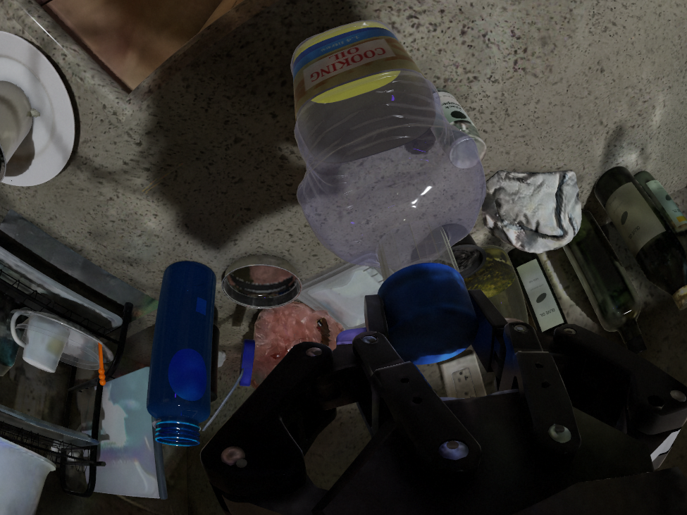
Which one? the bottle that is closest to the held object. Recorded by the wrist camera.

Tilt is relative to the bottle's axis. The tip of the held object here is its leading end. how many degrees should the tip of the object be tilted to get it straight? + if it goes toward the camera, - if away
+9°
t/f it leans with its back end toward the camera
true
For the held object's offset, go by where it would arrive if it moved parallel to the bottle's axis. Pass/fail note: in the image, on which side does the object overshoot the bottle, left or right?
Left
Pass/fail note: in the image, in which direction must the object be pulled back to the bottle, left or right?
Right
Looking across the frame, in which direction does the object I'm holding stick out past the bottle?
To the left.
